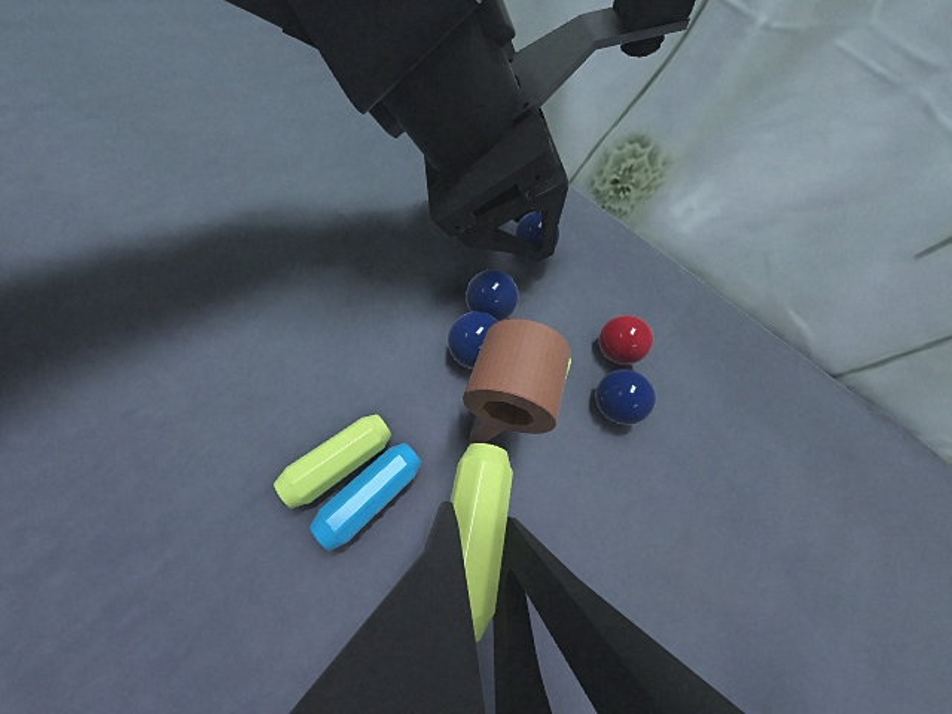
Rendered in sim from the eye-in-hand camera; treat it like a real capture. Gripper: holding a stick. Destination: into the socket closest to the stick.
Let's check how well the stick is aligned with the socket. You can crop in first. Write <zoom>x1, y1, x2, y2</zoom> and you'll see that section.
<zoom>350, 370, 600, 620</zoom>
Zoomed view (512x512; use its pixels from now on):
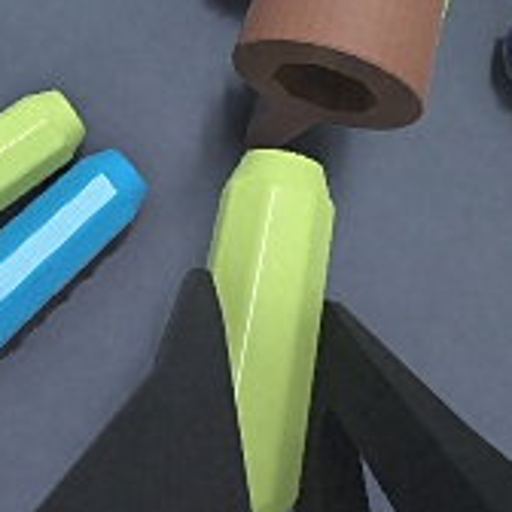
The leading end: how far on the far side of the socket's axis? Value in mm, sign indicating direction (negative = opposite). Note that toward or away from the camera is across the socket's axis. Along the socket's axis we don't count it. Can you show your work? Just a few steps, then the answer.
Leading end at (284, 160), socket at (324, 88)
Gap along the axis ≈ 16.0 mm
Pushed straight in, it lands at (308, 78)
Its miss has a component of 5.0 px to the near side
Scale that way ≈ 1.98 px/mm
Offset = 5.0 / 1.98 = 2.5 mm
=> -2.5
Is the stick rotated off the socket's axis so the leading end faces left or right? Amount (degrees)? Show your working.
Leading end at (284, 160)
30 mm back along its center line: (250, 357)
If it were straight, that would be at (227, 350)
The difference has a component of 23.9 px right
At about 6.68 px/mm, that's 23.9 / 6.68 = 3.6 mm
Its tail end leans asin(3.6 / 30) = 7° that way, so its leading end points left
=> Left, 7 degrees
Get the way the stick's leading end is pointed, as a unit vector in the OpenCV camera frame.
[0.19, -0.84, 0.50]
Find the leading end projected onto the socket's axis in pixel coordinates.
(301, 170)
